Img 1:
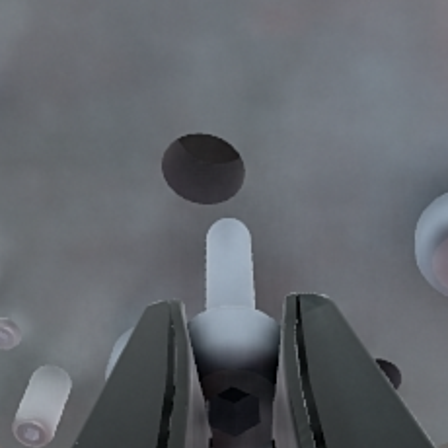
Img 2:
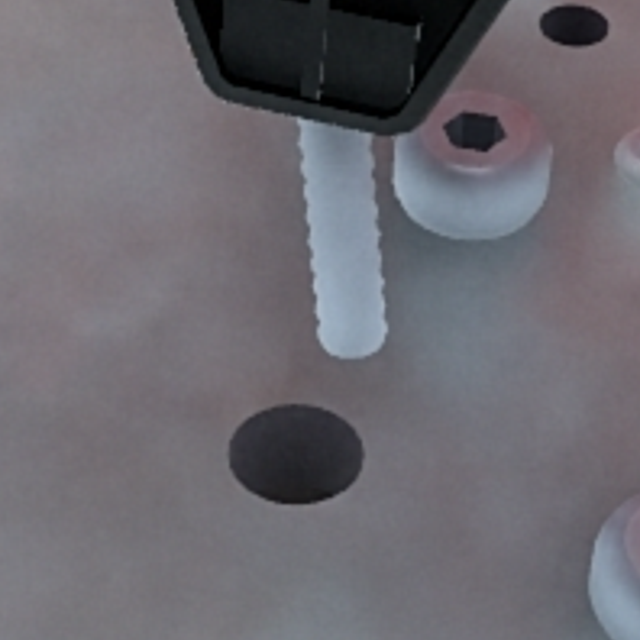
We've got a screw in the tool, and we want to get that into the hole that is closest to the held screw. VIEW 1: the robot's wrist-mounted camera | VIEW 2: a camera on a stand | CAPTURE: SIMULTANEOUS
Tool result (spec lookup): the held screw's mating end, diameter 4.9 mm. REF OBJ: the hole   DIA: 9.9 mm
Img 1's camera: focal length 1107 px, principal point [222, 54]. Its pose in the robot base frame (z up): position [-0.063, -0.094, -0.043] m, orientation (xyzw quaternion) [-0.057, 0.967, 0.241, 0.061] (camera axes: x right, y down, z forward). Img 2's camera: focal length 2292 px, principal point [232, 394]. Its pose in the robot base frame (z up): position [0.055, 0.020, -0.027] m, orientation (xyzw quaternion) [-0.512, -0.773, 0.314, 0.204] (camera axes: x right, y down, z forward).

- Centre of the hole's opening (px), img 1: [203, 169]
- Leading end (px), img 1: [228, 235]
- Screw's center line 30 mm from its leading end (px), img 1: [233, 401]
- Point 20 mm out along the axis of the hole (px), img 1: [171, 277]
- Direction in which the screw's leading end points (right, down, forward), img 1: [-0.01, -0.32, 0.95]
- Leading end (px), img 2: [353, 341]
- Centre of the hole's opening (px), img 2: [295, 453]
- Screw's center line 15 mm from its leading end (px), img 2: [337, 156]
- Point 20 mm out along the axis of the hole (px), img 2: [300, 251]
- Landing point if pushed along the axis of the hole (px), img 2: [349, 422]
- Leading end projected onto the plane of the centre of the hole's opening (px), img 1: [238, 192]
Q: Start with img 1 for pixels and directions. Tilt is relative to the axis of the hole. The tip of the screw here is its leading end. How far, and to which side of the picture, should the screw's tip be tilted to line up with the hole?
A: 7° to the right
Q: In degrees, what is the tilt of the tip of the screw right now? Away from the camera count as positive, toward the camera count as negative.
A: +11°
